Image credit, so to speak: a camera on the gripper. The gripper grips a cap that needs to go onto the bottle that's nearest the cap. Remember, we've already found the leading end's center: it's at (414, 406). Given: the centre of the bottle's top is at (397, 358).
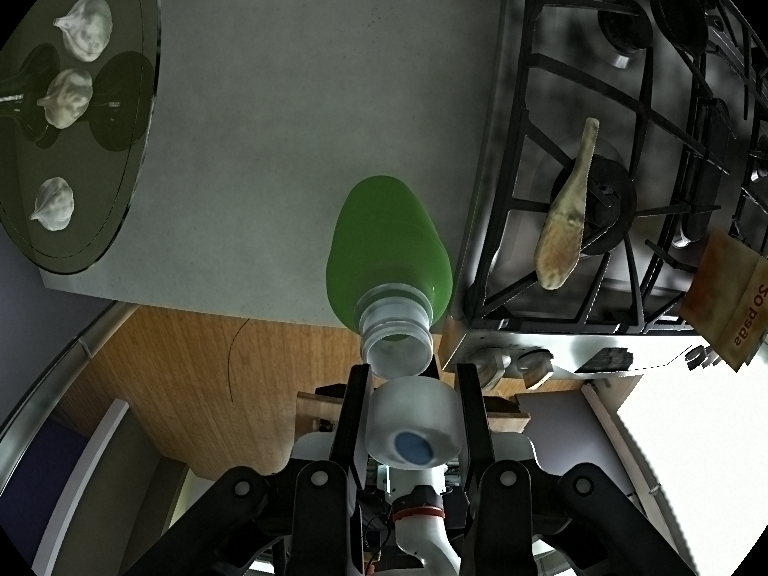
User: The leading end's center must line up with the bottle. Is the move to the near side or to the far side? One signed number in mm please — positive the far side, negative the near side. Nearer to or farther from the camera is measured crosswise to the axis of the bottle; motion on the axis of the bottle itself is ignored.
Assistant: -6
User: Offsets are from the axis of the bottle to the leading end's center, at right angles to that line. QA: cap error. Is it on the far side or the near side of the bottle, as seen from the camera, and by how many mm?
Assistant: Far side, 6 mm
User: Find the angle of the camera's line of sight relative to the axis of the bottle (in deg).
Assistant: 42.7°
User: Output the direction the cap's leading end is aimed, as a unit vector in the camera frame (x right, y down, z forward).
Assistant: [0.07, -0.50, 0.87]
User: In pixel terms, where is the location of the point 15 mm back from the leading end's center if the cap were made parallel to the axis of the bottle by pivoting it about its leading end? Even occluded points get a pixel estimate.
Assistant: (419, 444)
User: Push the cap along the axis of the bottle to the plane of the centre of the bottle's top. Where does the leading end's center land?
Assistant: (409, 367)
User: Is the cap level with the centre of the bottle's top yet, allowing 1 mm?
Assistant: No
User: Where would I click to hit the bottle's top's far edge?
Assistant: (400, 382)
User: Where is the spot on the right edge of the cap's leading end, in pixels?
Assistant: (459, 403)
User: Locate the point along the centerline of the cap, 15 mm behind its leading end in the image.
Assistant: (414, 444)
